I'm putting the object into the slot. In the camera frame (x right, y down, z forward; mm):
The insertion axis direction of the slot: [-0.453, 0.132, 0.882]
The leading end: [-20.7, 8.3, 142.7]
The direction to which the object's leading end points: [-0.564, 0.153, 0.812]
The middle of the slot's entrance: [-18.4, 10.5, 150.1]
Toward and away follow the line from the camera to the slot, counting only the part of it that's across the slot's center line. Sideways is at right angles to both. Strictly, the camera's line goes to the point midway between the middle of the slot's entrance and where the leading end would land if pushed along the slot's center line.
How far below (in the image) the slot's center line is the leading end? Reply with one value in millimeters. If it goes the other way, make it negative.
-2.4
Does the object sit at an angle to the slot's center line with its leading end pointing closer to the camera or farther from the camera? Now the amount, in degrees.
Closer, 7.6 degrees
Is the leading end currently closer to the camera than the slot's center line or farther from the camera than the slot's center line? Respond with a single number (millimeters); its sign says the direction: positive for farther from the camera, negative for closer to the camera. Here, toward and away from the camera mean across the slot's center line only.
-5.0
